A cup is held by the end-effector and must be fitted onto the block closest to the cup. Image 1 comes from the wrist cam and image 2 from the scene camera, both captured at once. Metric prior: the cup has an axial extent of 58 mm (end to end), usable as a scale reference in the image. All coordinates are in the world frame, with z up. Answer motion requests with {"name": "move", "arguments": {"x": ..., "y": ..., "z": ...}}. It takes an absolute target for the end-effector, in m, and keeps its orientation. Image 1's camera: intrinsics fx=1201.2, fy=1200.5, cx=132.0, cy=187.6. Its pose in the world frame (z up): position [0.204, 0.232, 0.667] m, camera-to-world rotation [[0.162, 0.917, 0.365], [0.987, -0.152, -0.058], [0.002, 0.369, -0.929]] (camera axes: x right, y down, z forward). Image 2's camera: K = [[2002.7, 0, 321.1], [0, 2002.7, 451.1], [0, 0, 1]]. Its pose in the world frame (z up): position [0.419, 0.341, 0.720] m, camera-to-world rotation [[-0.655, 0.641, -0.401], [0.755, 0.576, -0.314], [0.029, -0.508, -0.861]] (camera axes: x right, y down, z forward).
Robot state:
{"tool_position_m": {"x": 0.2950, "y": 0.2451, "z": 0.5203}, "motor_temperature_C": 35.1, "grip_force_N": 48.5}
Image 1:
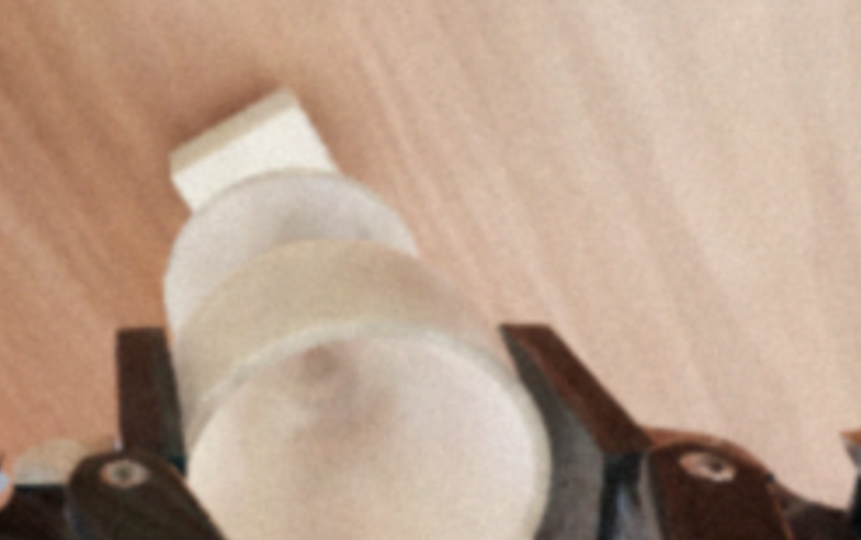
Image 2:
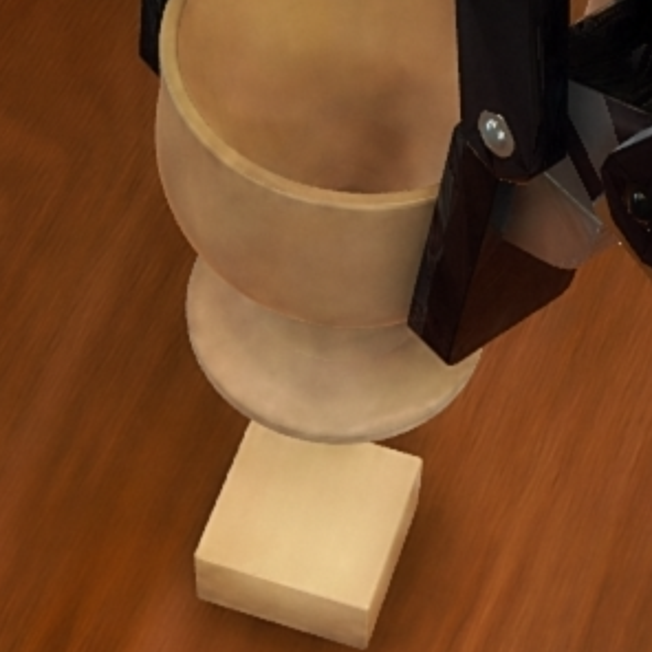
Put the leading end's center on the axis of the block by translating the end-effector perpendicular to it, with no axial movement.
{"name": "move", "arguments": {"x": 0.2996, "y": 0.2458, "z": 0.5203}}

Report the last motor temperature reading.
35.1 C

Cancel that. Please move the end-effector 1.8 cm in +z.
{"name": "move", "arguments": {"x": 0.2950, "y": 0.2451, "z": 0.5383}}
